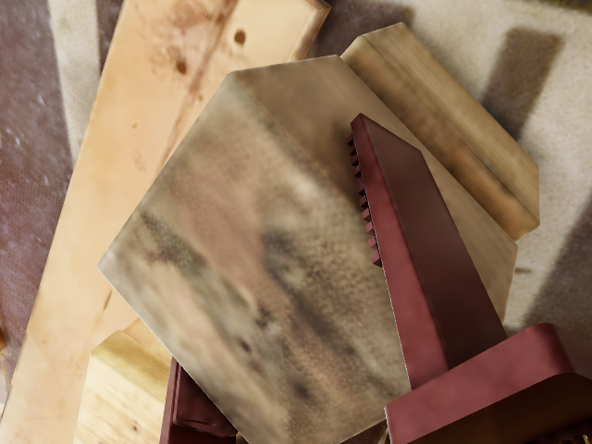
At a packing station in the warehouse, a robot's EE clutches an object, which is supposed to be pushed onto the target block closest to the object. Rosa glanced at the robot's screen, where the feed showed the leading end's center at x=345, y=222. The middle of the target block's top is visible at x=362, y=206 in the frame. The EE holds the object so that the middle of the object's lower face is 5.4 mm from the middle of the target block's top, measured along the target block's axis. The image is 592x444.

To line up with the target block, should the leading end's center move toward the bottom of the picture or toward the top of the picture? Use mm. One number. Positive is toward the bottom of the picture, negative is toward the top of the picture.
-5
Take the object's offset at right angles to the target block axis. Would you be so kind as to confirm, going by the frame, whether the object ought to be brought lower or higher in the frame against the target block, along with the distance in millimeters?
Higher, 5 mm
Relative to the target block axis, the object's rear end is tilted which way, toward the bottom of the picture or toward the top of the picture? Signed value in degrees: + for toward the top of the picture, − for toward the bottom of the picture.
3
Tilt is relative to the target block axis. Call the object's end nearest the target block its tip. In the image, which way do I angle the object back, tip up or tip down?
Tip up
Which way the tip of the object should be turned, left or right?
It should be turned to the left.
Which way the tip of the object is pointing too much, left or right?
It points too much to the right.
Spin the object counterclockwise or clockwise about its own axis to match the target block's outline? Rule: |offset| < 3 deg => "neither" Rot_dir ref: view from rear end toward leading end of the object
neither
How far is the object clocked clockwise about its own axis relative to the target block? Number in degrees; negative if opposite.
-1
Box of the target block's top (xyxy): [221, 32, 543, 340]
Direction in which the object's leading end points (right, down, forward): [0.45, -0.34, 0.83]
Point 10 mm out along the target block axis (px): x=354, y=217
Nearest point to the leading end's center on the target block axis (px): x=358, y=212
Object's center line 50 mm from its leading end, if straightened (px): x=291, y=292
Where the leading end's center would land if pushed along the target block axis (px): x=350, y=216
